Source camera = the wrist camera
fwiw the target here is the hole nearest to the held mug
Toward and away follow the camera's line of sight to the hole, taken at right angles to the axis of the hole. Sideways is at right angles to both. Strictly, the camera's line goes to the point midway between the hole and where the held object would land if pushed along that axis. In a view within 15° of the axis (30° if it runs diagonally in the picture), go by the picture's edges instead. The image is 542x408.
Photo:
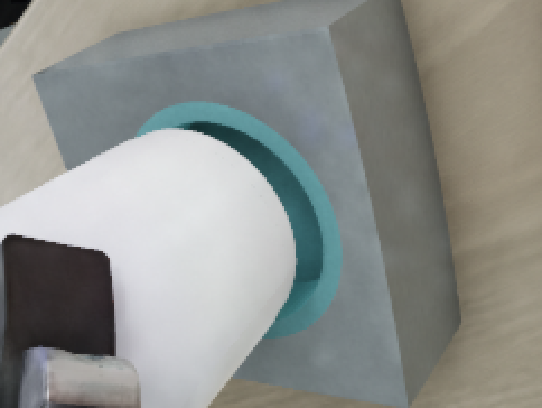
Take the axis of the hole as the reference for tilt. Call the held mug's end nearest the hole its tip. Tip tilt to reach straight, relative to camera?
5° toward the camera.

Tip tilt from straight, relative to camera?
5° away from the camera.

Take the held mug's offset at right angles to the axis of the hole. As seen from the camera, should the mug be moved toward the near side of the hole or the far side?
far

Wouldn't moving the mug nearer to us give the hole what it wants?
No
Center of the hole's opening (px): (225, 227)
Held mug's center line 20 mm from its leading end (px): (156, 270)
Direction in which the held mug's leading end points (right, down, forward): [0.63, -0.43, 0.65]
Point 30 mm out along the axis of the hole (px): (166, 277)
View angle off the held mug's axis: 43°
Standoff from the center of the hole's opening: 19 mm
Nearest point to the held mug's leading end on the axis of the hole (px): (189, 258)
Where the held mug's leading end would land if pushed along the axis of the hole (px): (231, 205)
